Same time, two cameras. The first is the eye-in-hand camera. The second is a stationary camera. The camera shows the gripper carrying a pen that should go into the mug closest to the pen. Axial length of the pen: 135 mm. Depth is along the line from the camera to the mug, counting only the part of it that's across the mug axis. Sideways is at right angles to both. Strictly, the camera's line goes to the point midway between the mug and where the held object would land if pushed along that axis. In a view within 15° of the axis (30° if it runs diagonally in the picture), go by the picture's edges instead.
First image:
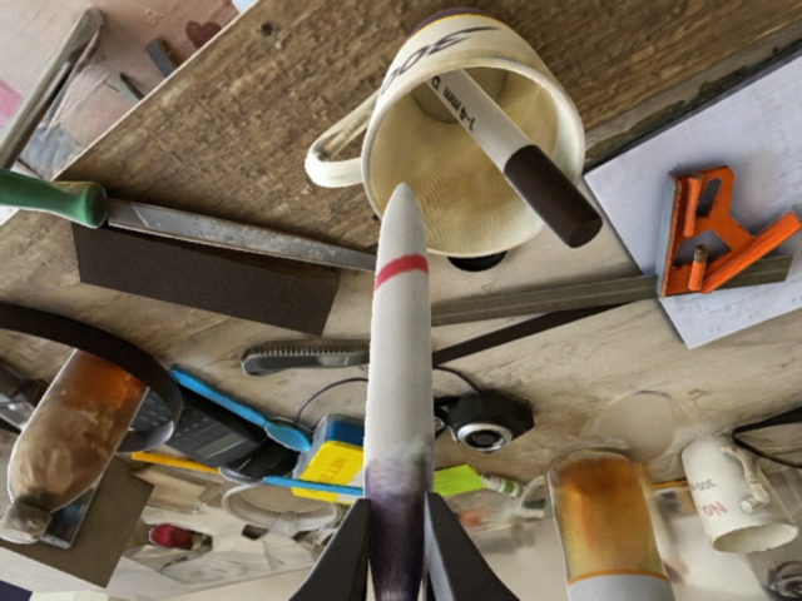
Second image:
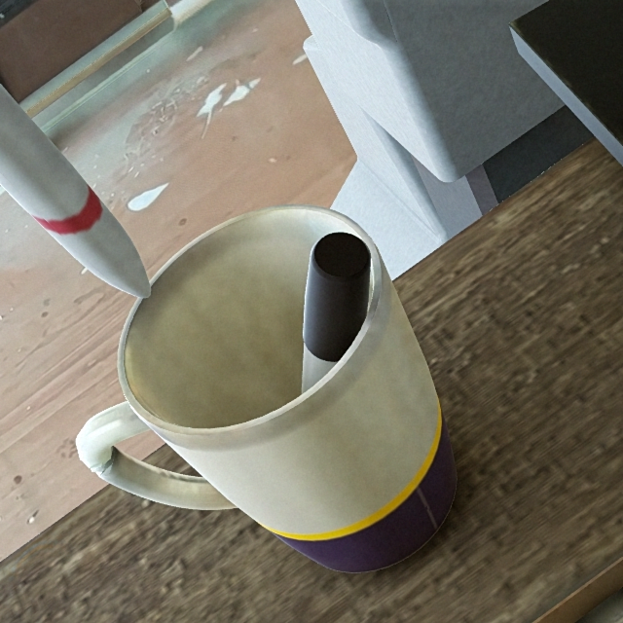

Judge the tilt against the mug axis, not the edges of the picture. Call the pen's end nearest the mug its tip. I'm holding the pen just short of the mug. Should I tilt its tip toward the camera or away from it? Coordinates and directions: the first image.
Away from the camera.
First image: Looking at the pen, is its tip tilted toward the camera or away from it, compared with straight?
toward
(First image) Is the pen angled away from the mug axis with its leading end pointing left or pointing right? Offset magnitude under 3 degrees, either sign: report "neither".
neither
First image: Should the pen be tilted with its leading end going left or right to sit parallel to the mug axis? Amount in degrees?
Left, 1 degree
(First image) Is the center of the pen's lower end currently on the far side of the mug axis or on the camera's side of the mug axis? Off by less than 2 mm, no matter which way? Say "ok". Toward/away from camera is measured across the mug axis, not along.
Camera's side
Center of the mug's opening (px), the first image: x=470, y=172
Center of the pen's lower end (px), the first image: x=403, y=183
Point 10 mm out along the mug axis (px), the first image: x=472, y=186
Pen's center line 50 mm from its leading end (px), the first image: x=401, y=288
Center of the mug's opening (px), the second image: x=245, y=313
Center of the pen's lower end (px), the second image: x=148, y=295
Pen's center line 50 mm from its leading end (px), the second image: x=54, y=193
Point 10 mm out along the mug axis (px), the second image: x=230, y=292
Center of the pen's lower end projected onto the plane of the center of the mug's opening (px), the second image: x=168, y=322
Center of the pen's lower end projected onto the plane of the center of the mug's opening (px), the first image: x=403, y=165
